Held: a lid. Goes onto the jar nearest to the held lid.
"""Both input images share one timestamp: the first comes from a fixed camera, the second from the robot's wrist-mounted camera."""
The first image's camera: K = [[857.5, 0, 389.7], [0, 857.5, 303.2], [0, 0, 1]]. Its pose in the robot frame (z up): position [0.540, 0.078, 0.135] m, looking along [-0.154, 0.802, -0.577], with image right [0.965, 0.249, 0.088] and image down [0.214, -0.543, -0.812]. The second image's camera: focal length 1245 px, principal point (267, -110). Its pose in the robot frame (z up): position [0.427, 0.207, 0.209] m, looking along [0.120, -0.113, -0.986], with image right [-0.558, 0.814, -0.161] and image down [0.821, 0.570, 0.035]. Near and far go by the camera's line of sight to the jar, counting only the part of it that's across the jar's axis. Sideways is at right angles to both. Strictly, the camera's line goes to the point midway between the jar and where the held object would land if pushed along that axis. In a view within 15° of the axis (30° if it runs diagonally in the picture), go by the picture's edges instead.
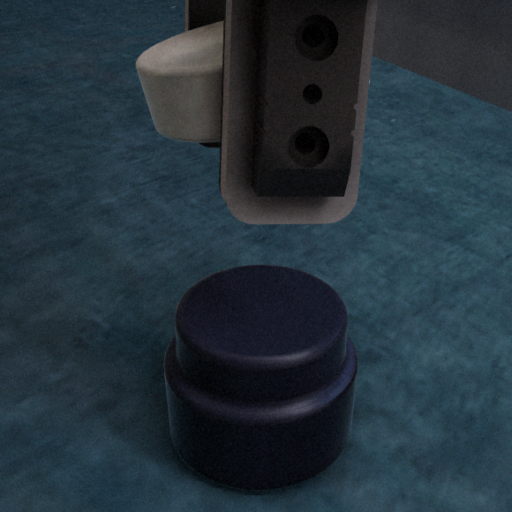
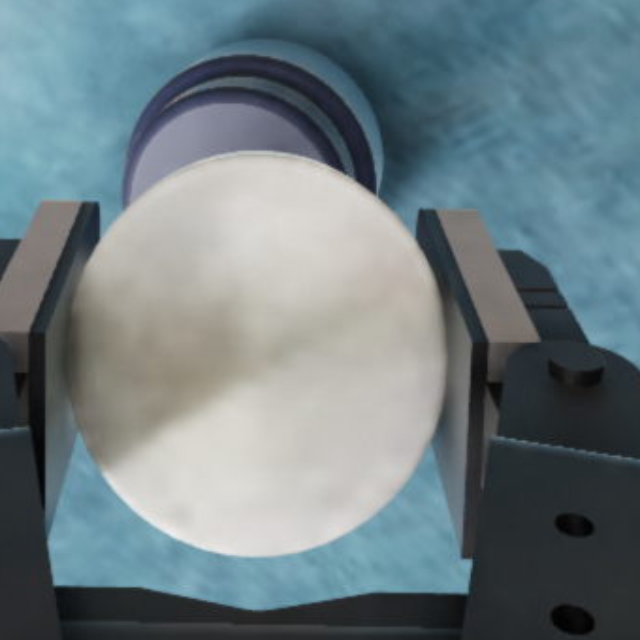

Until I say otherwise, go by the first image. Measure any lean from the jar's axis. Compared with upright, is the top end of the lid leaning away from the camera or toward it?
away
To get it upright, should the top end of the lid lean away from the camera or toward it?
toward
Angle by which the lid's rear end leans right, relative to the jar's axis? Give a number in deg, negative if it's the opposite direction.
-14.0
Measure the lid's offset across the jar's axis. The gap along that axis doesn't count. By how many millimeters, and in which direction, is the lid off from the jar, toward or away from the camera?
10.7 mm away from the camera
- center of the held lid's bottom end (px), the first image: (263, 103)
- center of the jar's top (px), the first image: (262, 307)
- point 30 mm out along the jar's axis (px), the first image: (262, 172)
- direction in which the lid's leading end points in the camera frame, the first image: [0.17, 0.85, 0.50]
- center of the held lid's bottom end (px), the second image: (257, 330)
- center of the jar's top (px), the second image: (231, 206)
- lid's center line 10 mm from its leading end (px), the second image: (257, 347)
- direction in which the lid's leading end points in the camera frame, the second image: [-0.01, 0.17, 0.98]
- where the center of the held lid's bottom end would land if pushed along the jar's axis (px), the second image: (302, 227)
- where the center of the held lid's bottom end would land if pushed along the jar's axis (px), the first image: (263, 277)
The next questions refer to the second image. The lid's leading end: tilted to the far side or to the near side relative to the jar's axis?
far side
